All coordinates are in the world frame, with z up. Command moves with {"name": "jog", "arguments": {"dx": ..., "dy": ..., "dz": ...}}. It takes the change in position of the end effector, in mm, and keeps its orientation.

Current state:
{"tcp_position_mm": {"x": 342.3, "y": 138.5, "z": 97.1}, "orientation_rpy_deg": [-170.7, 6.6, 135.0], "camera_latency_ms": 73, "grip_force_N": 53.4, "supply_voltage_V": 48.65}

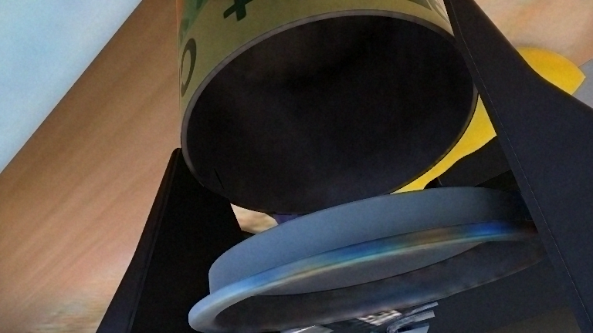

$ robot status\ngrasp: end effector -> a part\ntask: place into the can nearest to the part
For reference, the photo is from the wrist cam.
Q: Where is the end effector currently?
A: {"x": 342.3, "y": 138.5, "z": 97.1}
